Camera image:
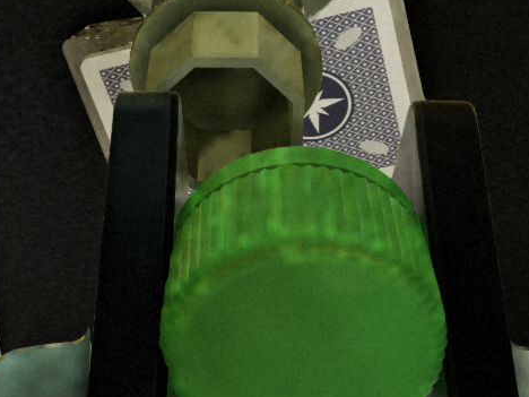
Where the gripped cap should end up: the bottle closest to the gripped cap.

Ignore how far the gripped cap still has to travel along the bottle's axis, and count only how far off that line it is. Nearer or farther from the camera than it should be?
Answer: nearer
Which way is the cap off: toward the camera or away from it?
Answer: Toward the camera, 1.7 mm.
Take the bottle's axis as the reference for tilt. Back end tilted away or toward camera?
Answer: toward
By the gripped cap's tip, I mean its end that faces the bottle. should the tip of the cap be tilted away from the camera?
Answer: no
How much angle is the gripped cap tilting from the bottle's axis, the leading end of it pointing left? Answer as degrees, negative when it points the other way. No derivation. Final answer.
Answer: 0
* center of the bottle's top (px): [223, 126]
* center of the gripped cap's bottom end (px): [296, 257]
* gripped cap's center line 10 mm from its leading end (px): [301, 318]
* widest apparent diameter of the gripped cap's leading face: 255 px
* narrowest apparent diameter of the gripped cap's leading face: 210 px
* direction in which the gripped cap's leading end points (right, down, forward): [-0.03, -0.47, 0.88]
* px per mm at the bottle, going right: 8.0
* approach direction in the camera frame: [-0.02, -0.55, 0.83]
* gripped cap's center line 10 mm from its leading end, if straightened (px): [300, 326]
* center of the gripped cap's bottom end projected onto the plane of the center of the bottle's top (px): [287, 114]
